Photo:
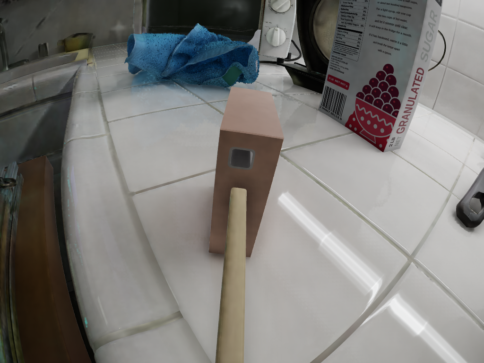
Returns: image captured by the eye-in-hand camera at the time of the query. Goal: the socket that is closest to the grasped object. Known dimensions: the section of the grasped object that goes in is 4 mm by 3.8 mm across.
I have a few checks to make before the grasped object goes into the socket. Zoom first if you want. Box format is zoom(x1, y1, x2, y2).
zoom(150, 120, 370, 340)
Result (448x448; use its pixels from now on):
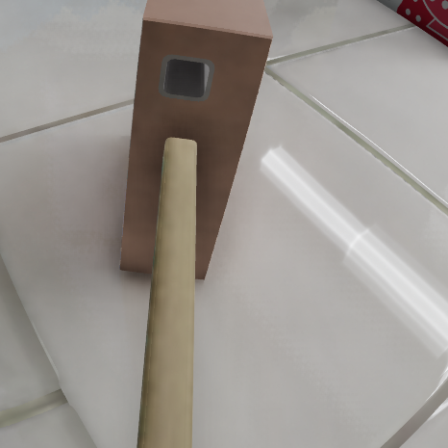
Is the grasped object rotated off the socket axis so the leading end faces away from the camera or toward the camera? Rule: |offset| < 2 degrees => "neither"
neither
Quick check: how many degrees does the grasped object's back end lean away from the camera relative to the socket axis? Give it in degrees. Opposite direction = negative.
1
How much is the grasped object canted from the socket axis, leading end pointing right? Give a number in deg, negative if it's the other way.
0
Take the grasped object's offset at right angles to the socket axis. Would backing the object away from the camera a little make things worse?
Yes
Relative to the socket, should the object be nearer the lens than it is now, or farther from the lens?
Nearer
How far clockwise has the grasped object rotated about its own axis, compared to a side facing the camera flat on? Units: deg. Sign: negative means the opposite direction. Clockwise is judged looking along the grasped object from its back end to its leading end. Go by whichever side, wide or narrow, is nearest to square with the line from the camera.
6
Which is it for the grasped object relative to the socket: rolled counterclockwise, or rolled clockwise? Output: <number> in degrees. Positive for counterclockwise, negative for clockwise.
0
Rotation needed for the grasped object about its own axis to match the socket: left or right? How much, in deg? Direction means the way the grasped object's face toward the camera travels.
0 degrees
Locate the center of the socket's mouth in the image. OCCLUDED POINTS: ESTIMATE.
[186, 78]
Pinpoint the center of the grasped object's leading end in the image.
[179, 150]
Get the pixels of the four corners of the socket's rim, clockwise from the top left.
[167, 57], [210, 64], [203, 98], [162, 92]
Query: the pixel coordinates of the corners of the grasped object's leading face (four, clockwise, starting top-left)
[166, 136], [197, 140], [192, 163], [162, 159]
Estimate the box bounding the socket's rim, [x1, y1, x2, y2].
[162, 57, 210, 98]
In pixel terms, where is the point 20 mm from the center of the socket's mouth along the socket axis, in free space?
[180, 178]
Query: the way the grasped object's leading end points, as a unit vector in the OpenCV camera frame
[0.02, -0.61, 0.79]
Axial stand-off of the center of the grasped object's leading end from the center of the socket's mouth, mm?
12 mm
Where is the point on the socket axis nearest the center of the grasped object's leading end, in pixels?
[182, 131]
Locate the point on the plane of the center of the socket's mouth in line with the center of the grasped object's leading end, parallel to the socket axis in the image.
[183, 96]
